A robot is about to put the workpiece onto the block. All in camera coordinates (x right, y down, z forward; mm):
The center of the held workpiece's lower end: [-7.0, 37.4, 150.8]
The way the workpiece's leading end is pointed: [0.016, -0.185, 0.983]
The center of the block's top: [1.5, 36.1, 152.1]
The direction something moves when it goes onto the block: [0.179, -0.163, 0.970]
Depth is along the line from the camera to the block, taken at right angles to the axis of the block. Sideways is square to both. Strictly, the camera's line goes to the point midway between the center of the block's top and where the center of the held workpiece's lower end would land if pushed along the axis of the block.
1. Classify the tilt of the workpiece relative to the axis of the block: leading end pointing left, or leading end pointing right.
Left
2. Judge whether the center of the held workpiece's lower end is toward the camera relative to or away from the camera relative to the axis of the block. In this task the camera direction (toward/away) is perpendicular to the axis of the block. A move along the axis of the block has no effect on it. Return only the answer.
Away
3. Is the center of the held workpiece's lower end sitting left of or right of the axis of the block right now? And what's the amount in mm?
Left, 7 mm
